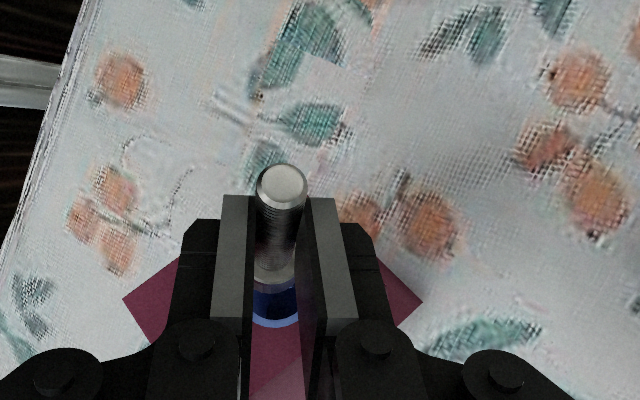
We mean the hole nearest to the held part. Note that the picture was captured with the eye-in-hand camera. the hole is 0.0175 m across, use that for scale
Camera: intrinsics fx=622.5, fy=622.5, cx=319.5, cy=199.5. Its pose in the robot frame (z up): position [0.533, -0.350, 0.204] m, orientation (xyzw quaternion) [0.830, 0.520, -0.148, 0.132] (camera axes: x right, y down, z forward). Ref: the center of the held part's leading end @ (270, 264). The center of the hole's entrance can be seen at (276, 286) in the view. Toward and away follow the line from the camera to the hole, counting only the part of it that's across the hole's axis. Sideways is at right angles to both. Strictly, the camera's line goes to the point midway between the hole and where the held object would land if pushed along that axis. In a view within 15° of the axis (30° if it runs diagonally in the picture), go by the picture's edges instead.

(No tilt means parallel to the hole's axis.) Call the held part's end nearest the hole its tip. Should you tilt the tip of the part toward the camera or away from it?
toward
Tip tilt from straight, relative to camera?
8° away from the camera.
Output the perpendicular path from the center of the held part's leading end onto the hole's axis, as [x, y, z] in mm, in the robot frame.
[4.6, -0.1, 1.8]
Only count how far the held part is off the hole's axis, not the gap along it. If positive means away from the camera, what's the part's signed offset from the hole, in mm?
+5 mm
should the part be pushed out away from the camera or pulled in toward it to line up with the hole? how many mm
pulled in toward the camera, 5 mm
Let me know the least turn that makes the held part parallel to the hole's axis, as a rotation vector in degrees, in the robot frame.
[11, -4, 6]
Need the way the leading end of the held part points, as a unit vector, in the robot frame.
[0.21, -0.61, -0.77]
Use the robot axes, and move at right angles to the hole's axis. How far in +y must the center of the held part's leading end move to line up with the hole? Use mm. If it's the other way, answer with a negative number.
0
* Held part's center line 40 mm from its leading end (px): (279, 203)
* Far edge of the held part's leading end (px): (255, 238)
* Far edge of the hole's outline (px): (260, 259)
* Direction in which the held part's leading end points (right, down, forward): [-0.12, 0.40, 0.91]
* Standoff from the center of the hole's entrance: 3 mm
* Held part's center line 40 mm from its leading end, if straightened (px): (232, 199)
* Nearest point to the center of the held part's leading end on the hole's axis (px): (274, 282)
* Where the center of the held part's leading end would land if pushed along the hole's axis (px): (273, 268)
